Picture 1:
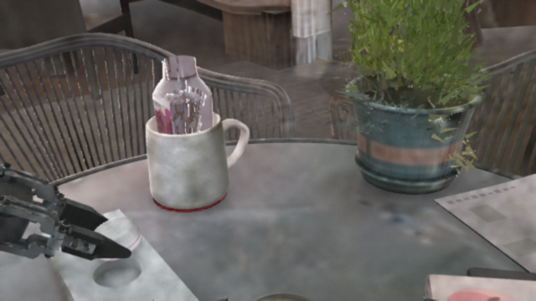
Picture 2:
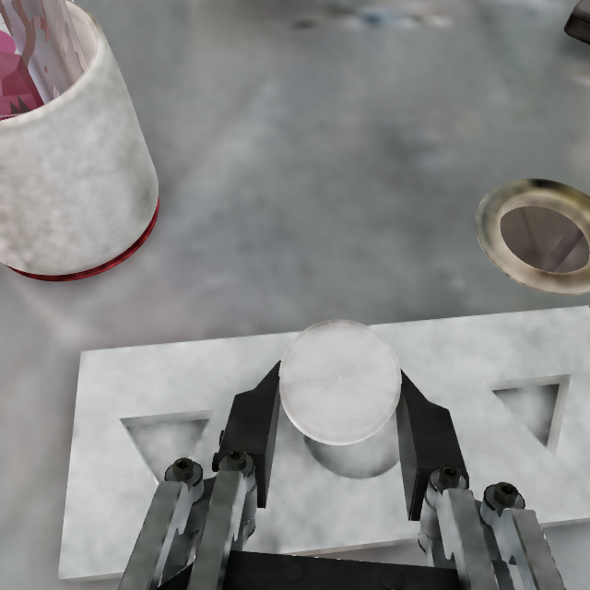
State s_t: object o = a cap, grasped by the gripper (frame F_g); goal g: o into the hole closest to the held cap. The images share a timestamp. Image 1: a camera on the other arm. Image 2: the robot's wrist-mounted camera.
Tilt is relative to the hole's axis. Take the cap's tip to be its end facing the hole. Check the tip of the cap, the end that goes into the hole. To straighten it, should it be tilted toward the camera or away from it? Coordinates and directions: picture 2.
Toward the camera

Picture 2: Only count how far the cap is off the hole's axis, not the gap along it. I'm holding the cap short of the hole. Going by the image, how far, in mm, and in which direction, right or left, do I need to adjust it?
10 mm, right

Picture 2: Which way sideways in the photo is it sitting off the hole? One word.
left

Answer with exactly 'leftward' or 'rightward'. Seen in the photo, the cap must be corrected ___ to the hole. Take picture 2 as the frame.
rightward

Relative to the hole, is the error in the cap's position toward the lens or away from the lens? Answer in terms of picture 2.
Away from the lens
